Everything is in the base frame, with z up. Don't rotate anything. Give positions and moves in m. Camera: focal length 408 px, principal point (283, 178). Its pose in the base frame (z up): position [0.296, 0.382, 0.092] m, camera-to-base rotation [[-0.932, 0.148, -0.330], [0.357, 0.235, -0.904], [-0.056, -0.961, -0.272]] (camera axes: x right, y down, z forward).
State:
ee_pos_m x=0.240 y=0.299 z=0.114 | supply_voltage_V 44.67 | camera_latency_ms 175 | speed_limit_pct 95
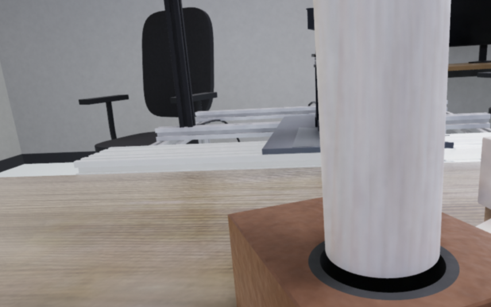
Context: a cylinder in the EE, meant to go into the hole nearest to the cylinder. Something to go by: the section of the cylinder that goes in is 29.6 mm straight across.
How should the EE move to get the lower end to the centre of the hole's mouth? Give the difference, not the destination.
x=0.001 y=0.002 z=-0.002
